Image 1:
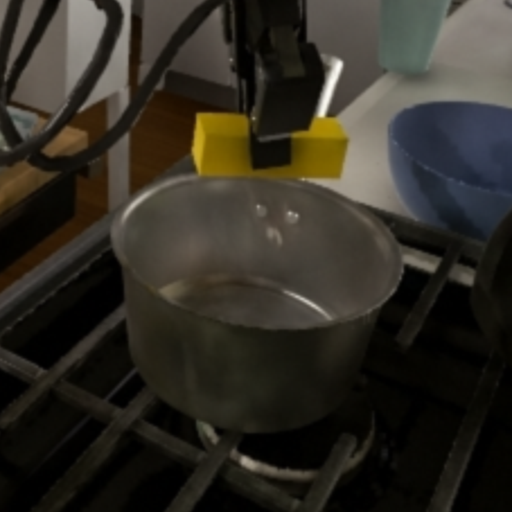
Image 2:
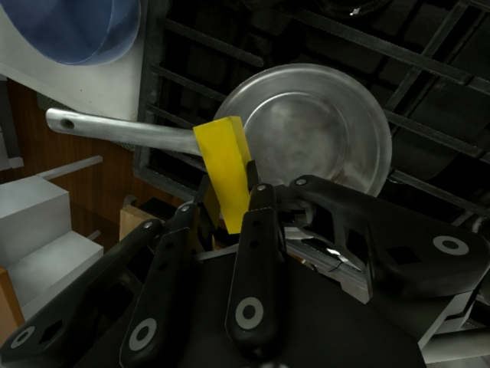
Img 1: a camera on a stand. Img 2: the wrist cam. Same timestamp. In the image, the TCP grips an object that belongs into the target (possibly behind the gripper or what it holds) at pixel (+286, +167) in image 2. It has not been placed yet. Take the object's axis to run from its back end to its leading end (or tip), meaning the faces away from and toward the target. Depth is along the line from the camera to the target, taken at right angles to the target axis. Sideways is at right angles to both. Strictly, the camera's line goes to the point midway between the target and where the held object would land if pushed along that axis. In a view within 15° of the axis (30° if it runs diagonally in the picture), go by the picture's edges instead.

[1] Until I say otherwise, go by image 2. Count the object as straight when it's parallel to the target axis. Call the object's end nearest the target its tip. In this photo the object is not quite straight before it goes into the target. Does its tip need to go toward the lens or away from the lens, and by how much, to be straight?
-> Toward the lens, 3°
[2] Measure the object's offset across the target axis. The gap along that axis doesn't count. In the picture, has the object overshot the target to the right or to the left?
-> It has overshot to the left.
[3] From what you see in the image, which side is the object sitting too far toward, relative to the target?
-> The left
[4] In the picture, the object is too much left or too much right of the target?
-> Too much left
